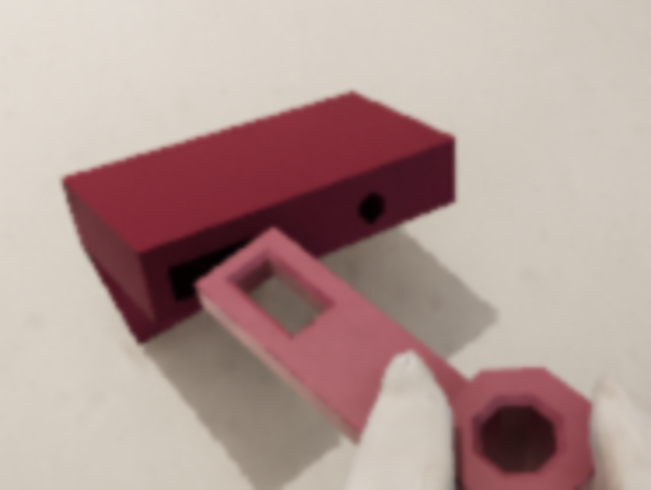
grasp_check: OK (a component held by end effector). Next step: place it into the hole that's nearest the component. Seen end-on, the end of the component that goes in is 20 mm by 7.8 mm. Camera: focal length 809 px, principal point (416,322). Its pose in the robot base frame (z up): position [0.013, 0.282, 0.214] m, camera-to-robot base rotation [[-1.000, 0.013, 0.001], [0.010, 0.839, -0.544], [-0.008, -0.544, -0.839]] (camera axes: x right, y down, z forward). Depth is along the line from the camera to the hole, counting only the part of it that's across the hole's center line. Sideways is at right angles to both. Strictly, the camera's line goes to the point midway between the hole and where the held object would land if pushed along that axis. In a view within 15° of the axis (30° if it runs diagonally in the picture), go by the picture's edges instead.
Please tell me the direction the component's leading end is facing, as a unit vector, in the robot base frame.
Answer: [0.70, -0.71, -0.07]
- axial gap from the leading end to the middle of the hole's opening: 18.4 mm
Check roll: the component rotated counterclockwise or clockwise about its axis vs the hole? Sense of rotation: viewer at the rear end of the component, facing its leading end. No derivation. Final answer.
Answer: counterclockwise
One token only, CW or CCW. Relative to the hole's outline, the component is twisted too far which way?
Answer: CCW
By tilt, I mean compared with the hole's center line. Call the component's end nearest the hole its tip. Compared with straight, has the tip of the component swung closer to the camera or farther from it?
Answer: closer
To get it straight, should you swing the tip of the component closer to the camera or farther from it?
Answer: farther
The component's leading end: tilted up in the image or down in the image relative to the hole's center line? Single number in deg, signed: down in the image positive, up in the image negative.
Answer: 0
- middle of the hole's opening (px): (215,269)
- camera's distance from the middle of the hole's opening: 18.6 cm
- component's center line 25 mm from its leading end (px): (320,335)
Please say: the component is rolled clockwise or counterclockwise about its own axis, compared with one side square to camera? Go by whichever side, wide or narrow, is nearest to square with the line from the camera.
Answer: clockwise
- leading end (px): (238,266)
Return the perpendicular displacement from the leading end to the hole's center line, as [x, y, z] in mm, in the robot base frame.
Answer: [-2.0, 2.4, -10.0]
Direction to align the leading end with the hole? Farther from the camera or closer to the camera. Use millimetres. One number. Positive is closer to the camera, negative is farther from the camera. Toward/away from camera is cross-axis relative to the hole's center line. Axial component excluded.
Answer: -9.8
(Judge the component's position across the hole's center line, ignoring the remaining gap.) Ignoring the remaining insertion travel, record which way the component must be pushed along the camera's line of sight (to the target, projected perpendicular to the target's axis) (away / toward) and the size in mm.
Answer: Away, 9.8 mm
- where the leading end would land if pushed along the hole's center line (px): (197,232)
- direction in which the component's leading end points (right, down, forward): [-0.71, -0.55, 0.45]
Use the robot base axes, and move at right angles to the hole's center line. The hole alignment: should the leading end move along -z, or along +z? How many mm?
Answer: 10.0 mm -z
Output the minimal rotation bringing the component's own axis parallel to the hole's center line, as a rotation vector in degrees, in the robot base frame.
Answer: [9, 9, -4]
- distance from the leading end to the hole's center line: 10.4 mm
